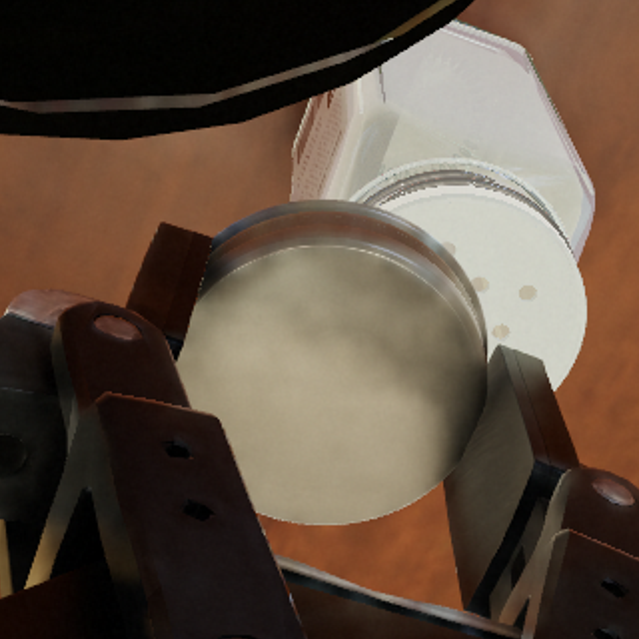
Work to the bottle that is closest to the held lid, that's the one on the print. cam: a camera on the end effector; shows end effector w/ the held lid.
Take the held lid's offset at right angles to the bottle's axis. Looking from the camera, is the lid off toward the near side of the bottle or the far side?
Near side

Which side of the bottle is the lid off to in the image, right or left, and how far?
Left, 18.6 mm

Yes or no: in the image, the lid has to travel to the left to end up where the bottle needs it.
No

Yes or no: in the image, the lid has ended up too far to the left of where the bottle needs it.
Yes
